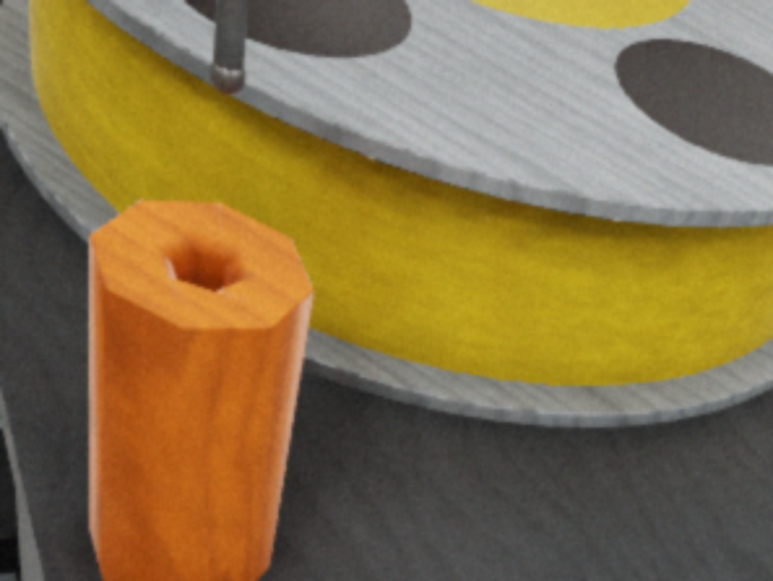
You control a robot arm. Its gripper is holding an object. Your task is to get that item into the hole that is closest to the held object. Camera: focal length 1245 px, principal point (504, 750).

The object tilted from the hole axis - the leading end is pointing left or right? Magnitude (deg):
1.3° right
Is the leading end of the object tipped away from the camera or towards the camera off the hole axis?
towards
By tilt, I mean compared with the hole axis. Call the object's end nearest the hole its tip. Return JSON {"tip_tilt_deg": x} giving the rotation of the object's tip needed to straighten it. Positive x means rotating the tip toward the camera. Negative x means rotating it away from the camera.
{"tip_tilt_deg": -8.1}
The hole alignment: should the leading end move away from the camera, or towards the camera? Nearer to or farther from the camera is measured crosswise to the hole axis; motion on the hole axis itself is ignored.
towards
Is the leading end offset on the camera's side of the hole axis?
no
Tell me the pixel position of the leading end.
(226, 93)
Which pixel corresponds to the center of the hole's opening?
(203, 261)
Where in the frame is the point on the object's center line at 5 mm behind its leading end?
(229, 39)
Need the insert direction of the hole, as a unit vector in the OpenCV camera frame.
[-0.26, 0.57, 0.78]
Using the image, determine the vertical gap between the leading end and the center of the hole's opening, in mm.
14.5
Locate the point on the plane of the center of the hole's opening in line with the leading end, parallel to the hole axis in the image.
(215, 221)
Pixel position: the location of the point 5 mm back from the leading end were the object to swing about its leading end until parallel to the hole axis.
(230, 43)
